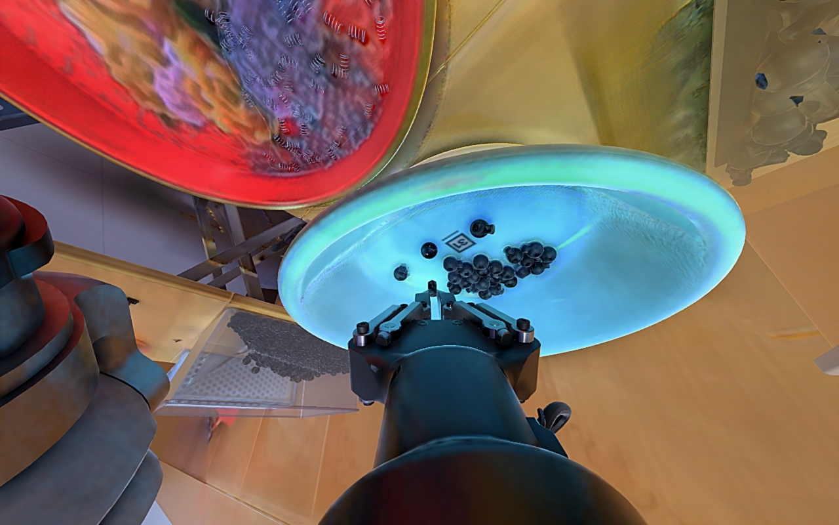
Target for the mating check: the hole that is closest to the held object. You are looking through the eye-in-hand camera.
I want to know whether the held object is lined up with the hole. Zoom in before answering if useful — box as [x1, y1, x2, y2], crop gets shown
[370, 230, 470, 330]
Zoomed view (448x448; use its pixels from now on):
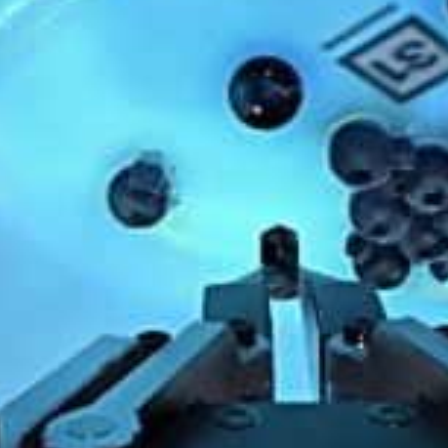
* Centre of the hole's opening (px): [266, 117]
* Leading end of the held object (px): [278, 226]
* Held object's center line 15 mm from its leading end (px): [281, 290]
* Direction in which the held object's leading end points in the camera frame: [-0.02, -0.85, 0.52]
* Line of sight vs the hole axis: 54 deg
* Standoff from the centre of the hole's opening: 31 mm
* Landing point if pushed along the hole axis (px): [273, 112]
